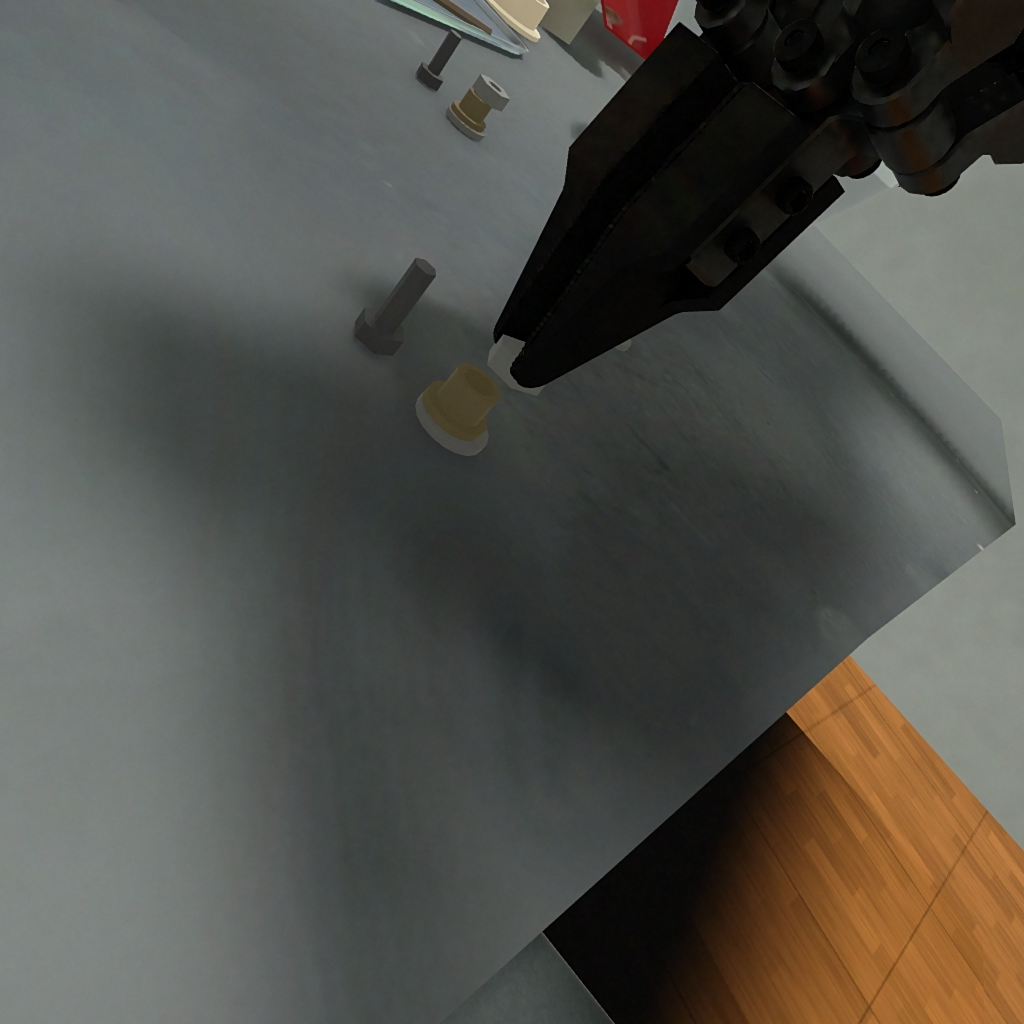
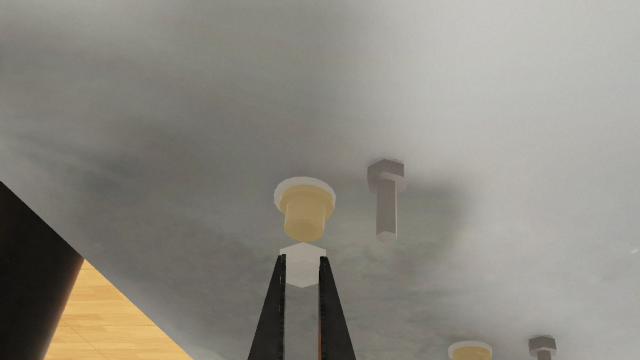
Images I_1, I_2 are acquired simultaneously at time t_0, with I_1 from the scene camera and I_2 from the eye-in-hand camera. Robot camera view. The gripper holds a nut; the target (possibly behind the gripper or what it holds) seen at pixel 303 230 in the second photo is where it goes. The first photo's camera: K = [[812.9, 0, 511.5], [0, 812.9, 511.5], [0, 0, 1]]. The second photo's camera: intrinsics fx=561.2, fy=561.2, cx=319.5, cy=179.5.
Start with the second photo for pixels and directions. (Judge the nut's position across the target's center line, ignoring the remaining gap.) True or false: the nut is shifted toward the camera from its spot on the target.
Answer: False
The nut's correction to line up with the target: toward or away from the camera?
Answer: Toward
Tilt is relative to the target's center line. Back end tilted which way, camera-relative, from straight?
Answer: Toward the camera.
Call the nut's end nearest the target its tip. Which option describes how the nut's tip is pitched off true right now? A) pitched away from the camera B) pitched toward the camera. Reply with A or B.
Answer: A
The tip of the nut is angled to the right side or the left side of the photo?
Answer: It is angled to the left side.
